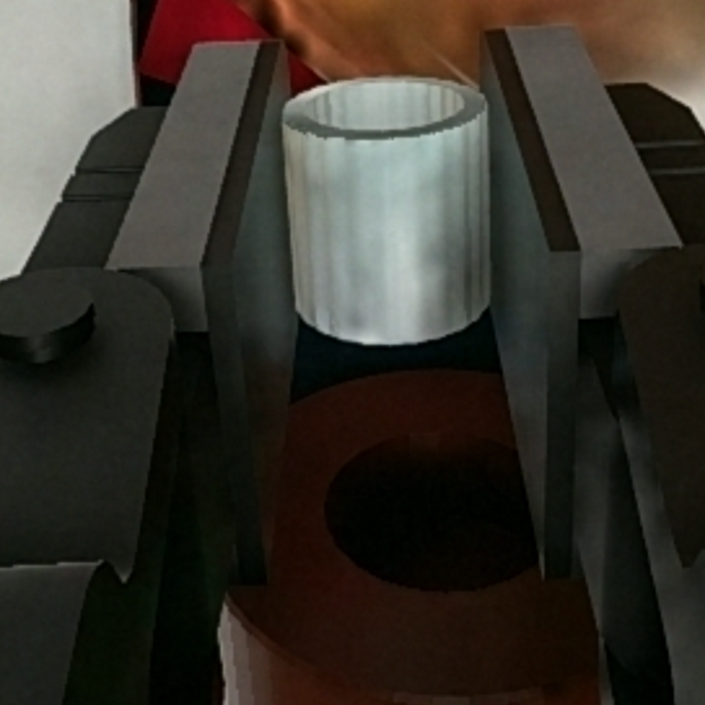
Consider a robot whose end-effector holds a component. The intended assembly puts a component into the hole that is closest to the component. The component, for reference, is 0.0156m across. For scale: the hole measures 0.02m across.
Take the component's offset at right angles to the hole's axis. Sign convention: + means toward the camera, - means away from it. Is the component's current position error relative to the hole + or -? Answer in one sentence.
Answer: The error is -.

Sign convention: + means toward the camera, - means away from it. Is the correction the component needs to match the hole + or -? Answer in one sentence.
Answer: The correction is +.

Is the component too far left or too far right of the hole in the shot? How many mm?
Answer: Left, 3.7 mm

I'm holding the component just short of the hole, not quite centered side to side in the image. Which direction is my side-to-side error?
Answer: Leftward.

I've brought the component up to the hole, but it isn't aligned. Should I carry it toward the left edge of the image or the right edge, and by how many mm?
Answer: The right edge, 3.7 mm

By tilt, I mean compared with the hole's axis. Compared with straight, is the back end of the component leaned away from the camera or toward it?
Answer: Away from the camera

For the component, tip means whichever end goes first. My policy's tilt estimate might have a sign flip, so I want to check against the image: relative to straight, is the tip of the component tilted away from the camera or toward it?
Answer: The tip is tilted toward the camera.
